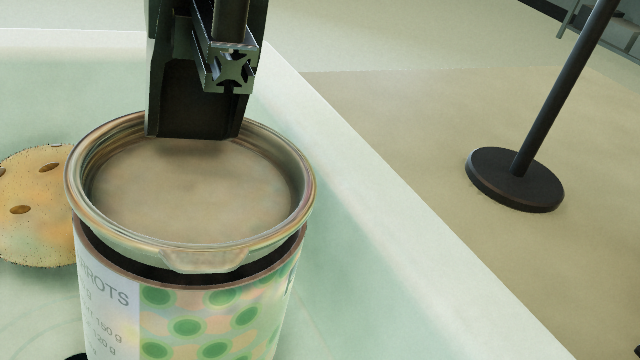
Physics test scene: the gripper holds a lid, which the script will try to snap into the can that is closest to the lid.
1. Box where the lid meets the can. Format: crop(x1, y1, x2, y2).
crop(0, 0, 360, 360)
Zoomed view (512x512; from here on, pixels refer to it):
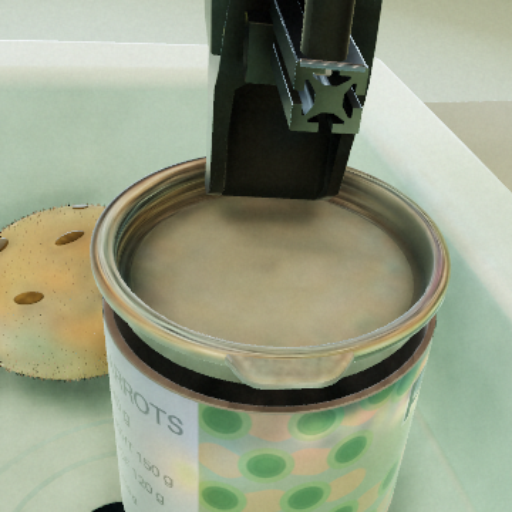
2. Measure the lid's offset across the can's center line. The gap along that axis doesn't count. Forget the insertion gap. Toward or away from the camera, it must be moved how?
Toward the camera
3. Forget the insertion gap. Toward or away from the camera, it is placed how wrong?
Too far away from the camera
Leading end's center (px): (279, 275)
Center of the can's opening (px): (280, 289)
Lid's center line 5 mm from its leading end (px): (281, 255)
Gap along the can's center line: 2.4 mm
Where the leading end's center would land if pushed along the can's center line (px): (278, 285)
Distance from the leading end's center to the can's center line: 1.3 mm
